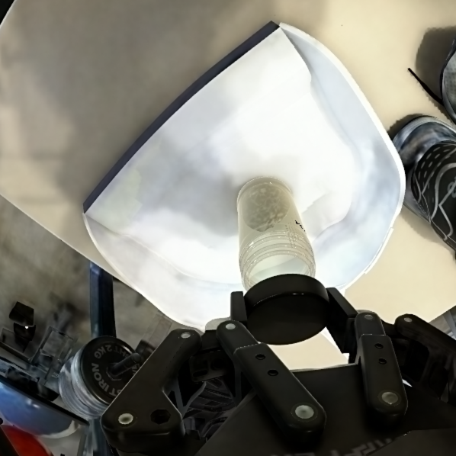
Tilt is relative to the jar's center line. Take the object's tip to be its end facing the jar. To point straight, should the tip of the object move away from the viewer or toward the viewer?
away
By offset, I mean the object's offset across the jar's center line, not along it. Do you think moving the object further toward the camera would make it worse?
No
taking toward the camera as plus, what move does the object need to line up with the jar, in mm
+6 mm
